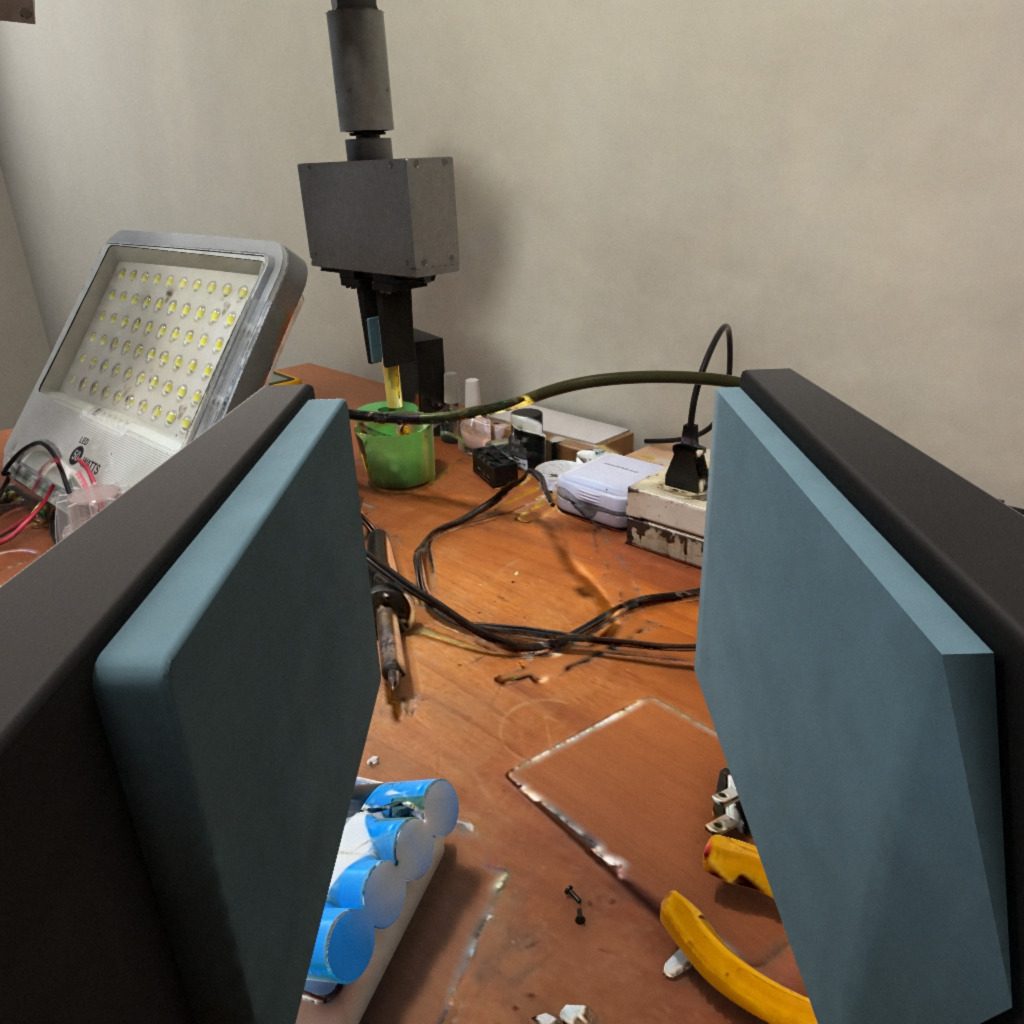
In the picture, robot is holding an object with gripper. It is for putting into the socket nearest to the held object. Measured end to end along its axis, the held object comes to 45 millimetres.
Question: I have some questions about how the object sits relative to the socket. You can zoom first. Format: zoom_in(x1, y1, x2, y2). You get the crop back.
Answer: zoom_in(340, 350, 440, 450)
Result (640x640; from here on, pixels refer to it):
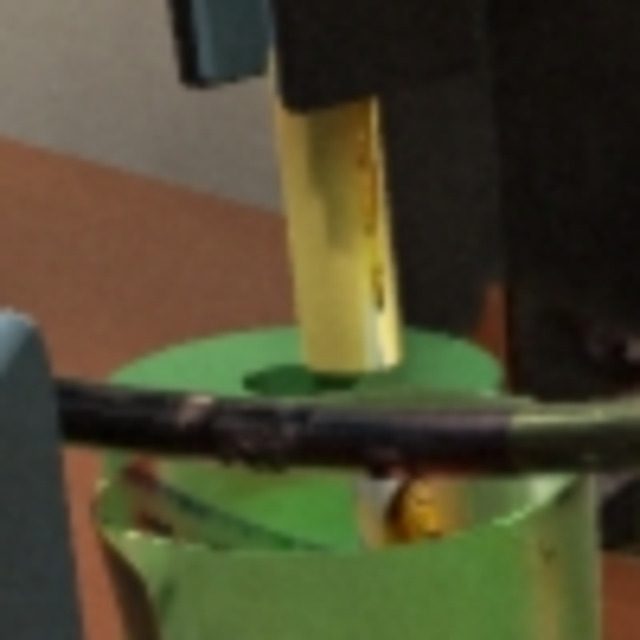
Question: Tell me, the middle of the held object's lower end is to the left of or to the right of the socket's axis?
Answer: Right
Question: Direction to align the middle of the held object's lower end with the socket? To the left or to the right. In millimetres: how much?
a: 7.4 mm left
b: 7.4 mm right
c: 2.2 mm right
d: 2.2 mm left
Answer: a
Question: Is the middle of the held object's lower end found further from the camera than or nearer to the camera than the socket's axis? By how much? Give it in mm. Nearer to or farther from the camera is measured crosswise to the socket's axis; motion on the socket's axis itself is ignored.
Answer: Hard to tell from this view: somewhere between 4.0 mm nearer and 10.0 mm further. A closer look or another angle would help.
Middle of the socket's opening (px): [299, 381]
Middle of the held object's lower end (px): [351, 361]
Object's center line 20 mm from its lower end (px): [336, 221]
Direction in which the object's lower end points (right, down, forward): [0.04, 0.91, 0.41]
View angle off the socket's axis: 73°
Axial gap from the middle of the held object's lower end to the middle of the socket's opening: 1.3 mm
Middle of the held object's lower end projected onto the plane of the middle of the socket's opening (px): [352, 370]
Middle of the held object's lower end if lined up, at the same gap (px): [298, 372]
